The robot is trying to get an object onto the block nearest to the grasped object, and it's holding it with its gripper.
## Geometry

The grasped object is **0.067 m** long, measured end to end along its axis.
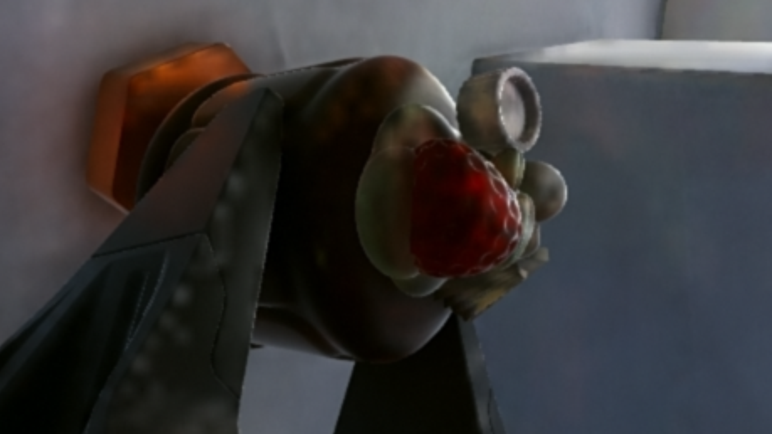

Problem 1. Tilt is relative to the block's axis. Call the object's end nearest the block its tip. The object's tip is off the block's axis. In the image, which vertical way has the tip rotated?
Down

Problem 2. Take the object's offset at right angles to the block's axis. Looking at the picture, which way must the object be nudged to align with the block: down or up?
Up

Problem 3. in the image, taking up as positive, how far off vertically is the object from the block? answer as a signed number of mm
-9.4 mm

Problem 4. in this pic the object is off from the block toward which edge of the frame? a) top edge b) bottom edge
b

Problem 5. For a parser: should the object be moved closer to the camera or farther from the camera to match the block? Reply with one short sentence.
It should be moved closer to the camera.

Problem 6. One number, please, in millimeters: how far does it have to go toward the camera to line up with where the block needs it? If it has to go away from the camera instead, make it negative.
+8.6 mm

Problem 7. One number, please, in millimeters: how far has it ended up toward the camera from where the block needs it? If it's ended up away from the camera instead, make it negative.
-8.6 mm
